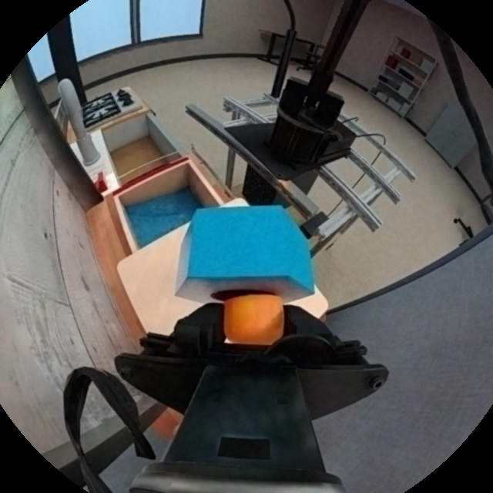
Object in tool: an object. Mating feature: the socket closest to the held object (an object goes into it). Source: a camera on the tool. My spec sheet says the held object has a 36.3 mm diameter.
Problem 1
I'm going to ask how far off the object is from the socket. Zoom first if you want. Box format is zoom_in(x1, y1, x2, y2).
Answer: zoom_in(190, 260, 330, 400)
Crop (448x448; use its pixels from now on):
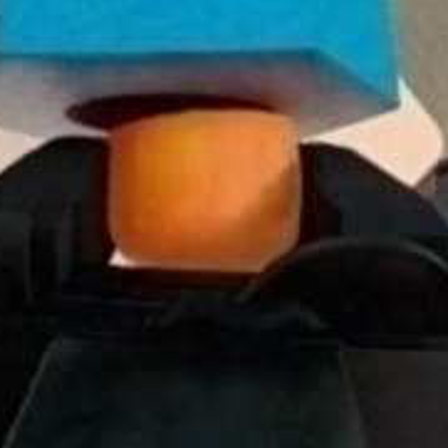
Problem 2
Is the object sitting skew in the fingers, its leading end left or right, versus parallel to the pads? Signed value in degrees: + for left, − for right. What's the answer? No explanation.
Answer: 6
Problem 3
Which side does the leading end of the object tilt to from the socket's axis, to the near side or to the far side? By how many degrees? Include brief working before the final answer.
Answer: If it were straight, the object would be seen about 78° from end-on
It's seen about 79° from end-on
Its tail end leans 79 - 78 = 1° to the far side, so its leading end points to the near side
Answer: near side, 1 degree
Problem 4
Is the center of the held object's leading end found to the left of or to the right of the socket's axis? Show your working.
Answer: Leading end at (199,124), socket at (170,118)
Gap along the axis ≈ 1.5 mm
Pushed straight in, it lands at (199,116)
Its miss has a component of 29.8 px right
Scale that way ≈ 5.19 px/mm
Offset = 29.8 / 5.19 = 5.7 mm
Answer: right
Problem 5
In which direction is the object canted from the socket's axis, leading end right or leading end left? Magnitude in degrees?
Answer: left, 3 degrees
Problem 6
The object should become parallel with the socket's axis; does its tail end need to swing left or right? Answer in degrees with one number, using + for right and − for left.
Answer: -3
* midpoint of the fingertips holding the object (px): (204,199)
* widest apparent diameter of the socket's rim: 191 px
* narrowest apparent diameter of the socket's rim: 41 px
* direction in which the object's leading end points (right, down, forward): [-0.06, -0.89, 0.44]
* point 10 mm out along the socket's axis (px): (169,169)
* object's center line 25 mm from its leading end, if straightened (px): (201,254)
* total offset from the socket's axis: 6.1 mm
